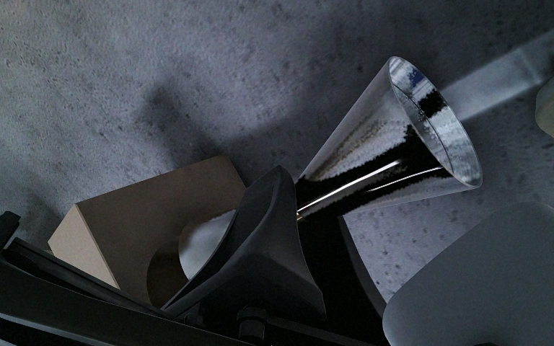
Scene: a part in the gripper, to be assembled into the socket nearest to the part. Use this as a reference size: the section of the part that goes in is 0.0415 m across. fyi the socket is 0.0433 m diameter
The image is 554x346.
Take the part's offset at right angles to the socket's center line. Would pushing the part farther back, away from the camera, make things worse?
Yes

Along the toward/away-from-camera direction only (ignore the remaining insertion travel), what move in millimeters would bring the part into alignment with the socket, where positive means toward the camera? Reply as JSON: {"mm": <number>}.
{"mm": 13.4}

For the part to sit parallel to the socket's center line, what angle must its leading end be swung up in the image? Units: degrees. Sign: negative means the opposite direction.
+1

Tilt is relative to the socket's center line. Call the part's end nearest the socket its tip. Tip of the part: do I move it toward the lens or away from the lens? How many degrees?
Away from the lens, 8°

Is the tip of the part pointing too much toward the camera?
Yes

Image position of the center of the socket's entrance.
(194, 281)

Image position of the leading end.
(218, 256)

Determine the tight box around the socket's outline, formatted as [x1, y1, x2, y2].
[146, 235, 236, 333]

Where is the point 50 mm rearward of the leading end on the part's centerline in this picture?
(293, 209)

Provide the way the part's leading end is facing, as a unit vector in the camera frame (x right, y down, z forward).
[-0.66, 0.48, 0.57]

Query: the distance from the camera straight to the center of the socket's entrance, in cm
19.8 cm

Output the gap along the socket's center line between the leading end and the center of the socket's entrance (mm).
5.2 mm

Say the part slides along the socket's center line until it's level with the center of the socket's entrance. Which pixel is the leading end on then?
(212, 260)
